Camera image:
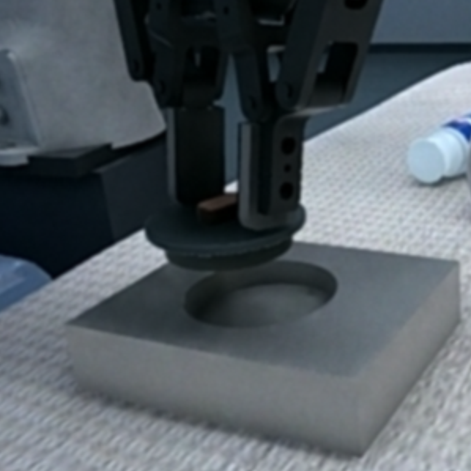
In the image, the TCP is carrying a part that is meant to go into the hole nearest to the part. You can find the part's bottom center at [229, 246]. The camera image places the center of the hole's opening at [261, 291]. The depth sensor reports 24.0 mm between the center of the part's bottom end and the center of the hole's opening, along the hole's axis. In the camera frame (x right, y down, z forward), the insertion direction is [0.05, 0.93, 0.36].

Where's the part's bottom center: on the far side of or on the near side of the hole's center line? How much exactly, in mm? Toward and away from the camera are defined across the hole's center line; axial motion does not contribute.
near side, 7 mm
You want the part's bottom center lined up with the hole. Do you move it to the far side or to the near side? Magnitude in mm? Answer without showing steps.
far side, 7 mm
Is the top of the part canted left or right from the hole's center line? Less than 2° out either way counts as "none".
none
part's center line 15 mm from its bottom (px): [225, 209]
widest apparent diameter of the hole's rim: 156 px
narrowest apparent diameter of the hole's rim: 64 px
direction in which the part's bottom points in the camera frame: [0.03, 0.93, 0.36]
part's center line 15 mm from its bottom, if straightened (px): [224, 210]
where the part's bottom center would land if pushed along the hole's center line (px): [237, 301]
